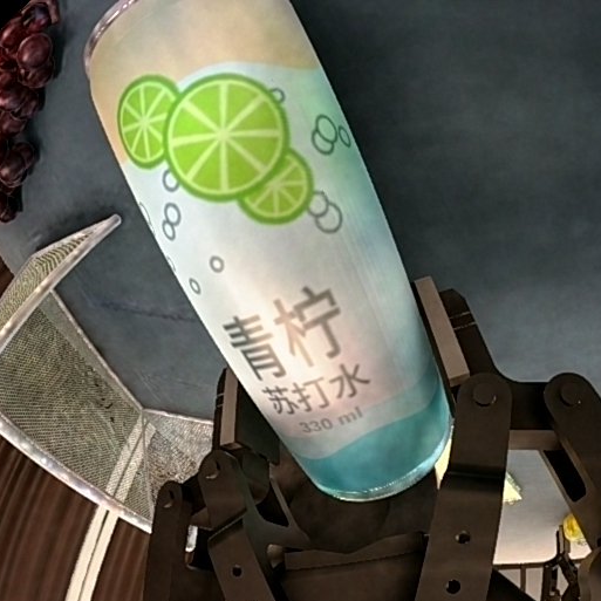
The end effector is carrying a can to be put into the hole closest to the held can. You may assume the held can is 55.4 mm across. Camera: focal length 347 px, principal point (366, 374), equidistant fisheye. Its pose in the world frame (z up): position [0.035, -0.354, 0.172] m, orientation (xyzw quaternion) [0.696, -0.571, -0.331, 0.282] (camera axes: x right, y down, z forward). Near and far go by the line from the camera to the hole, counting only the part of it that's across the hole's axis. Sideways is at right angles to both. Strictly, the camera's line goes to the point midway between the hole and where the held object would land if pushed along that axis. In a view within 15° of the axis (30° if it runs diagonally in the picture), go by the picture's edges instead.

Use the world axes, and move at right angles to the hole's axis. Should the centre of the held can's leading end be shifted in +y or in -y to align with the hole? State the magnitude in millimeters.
22.2 mm +y

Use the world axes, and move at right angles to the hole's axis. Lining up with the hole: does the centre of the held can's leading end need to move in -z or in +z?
+z

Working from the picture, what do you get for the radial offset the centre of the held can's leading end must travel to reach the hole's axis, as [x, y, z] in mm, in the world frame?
[-11.2, 22.2, 19.8]

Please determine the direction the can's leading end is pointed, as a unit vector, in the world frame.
[-0.84, -0.50, 0.22]

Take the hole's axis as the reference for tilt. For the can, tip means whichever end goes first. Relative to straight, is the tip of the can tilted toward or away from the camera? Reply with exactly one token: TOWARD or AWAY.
TOWARD
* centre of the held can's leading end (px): (377, 439)
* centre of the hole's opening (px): (316, 497)
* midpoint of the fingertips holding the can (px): (335, 335)
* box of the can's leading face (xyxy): [310, 389, 451, 502]
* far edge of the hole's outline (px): (283, 451)
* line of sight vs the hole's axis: 35°
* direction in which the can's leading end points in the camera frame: [0.36, 0.78, 0.52]
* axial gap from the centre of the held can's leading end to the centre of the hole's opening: 9.1 mm
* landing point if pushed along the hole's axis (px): (384, 450)
